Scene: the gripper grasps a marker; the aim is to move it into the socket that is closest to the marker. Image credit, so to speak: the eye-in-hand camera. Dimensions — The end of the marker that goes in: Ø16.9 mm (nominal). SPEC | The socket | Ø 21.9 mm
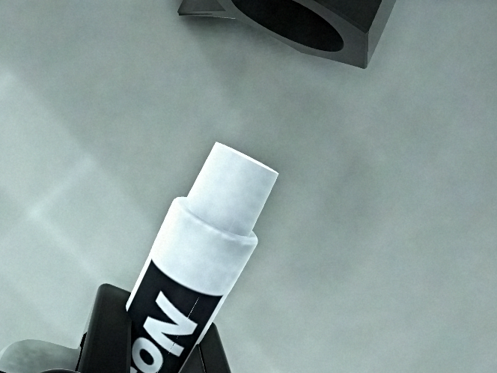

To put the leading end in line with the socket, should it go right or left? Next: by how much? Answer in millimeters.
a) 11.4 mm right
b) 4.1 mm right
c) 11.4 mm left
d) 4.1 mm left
d
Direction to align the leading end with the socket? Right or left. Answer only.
Left
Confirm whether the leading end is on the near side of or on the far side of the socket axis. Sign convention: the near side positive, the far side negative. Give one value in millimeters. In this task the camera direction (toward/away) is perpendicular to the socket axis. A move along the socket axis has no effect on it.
3.6
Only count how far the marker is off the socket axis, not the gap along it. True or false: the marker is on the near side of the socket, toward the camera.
True
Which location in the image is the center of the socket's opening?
(286, 20)
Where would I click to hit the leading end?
(247, 157)
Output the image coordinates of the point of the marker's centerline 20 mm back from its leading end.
(198, 255)
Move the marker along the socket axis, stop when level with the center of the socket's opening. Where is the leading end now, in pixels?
(310, 25)
